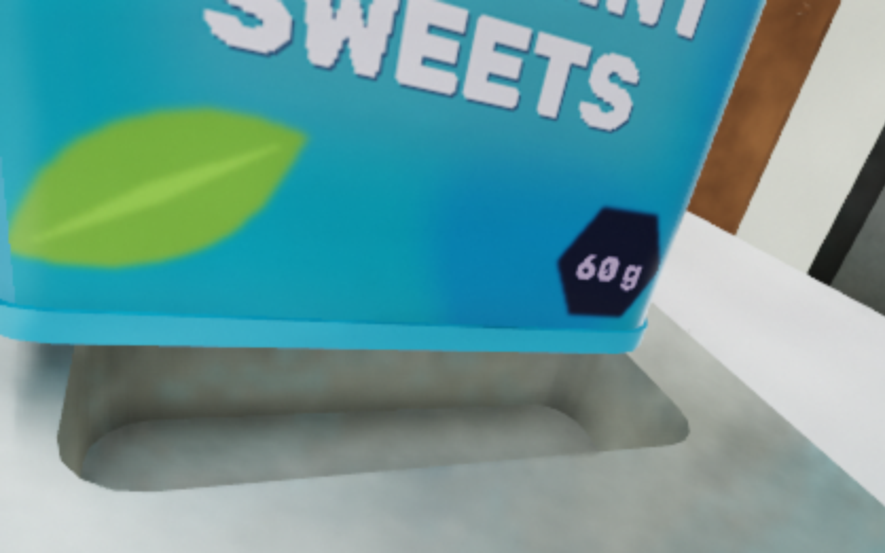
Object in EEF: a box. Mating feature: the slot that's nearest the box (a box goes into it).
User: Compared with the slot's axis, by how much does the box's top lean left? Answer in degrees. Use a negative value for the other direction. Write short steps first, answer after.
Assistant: Lower end at [364, 286]
30 mm back along its center line: [400, 69]
If it were straight, that would be at [403, 70]
The difference has a component of 3.8 px left
At about 8.43 px/mm, that's 3.8 / 8.43 = 0.5 mm
Its top leans asin(0.5 / 30) = 1° that way, so its lower end points right
=> +1

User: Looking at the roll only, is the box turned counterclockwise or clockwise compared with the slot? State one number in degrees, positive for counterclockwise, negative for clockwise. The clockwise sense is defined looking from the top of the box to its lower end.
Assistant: -2

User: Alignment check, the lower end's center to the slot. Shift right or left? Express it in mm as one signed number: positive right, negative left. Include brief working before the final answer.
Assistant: Lower end at [364, 286], slot at [423, 377]
Gap along the axis ≈ 12.5 mm
Pushed straight in, it lands at [351, 358]
Its miss has a component of 74.0 px left
Scale that way ≈ 6.65 px/mm
Offset = 74.0 / 6.65 = 11.1 mm
=> +11.1

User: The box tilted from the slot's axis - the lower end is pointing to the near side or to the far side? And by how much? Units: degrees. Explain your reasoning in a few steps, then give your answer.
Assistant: If it were straight, the box would be seen about 64° from end-on
It's seen about 65° from end-on
Its top leans 65 - 64 = 1° to the far side, so its lower end points to the near side
=> near side, 1°

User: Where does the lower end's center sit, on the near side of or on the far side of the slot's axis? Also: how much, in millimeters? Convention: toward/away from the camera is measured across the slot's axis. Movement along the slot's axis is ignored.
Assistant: far side, 1.3 mm
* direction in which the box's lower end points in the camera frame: [-0.27, 0.86, 0.43]
